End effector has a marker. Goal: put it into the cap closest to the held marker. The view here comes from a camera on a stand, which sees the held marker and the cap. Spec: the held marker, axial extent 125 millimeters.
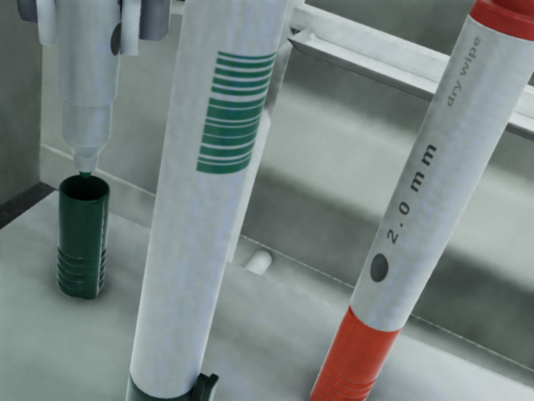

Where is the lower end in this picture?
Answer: (85, 176)
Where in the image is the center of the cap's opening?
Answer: (85, 187)
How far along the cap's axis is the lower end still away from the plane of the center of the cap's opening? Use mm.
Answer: 4.9 mm
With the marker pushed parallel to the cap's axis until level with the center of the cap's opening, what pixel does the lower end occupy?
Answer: (84, 188)
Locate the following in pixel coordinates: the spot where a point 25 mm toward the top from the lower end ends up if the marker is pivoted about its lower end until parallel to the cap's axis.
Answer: (90, 106)
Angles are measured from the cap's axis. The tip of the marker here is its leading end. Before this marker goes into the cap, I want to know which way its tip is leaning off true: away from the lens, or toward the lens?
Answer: Away from the lens
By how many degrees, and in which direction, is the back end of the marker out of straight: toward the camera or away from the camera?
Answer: 3.1°, toward the camera
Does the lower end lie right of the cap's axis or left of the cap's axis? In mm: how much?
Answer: 0.3 mm left
